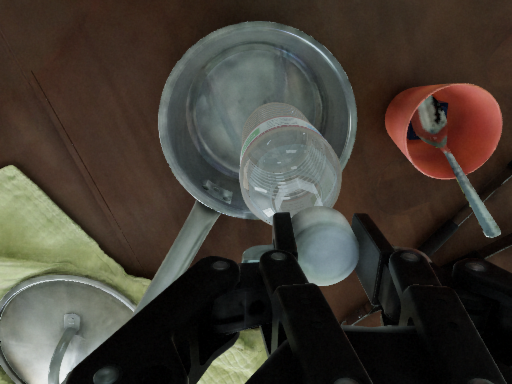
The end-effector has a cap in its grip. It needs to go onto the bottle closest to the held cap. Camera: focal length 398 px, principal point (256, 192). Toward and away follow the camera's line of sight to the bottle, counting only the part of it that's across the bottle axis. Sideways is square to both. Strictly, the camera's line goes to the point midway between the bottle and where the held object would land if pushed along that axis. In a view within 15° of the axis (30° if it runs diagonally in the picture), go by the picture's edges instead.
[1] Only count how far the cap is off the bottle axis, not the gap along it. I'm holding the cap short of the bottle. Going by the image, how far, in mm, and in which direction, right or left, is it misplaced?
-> 3 mm, right

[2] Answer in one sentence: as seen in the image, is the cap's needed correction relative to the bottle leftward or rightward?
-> Its needed correction is leftward.

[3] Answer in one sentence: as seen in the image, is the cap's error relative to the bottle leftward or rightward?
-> Its error is rightward.
